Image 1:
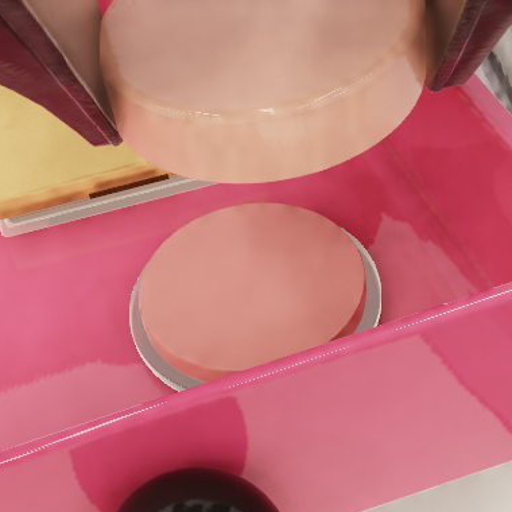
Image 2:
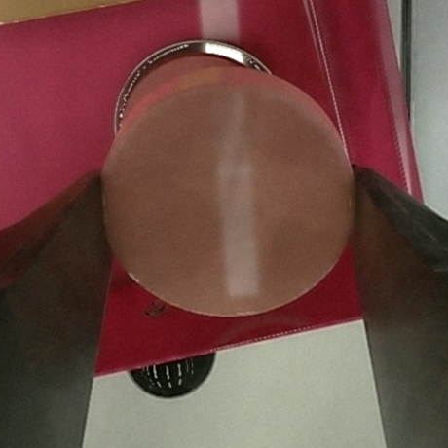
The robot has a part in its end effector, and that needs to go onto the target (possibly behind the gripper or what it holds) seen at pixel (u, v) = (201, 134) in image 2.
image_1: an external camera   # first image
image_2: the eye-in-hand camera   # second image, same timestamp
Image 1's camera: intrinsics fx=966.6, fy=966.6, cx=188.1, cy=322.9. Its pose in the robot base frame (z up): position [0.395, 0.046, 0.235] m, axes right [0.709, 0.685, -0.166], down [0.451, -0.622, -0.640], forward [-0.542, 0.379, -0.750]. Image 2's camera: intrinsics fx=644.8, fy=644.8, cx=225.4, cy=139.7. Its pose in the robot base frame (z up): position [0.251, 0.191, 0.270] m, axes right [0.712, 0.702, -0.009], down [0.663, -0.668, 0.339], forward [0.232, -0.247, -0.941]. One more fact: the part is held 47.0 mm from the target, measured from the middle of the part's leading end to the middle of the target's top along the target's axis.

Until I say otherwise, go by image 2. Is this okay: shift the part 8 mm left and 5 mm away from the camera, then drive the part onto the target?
Yes. It's already straight, so go ahead.

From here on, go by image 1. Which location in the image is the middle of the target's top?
(249, 279)

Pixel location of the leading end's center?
(264, 77)

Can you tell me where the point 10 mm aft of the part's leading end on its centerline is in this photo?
(257, 28)

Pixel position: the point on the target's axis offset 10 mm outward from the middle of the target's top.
(243, 246)

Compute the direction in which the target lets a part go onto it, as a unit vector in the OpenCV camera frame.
[0.17, 0.64, 0.75]

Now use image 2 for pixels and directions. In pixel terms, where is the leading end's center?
(227, 183)

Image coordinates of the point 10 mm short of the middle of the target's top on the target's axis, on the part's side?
(199, 145)

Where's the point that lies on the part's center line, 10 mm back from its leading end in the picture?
(227, 202)

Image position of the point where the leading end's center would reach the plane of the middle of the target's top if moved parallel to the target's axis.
(228, 121)

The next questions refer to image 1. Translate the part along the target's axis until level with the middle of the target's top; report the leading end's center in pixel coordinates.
(287, 260)

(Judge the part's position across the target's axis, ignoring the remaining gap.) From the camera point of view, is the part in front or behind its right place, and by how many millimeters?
Behind, 4 mm

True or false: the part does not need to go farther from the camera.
True
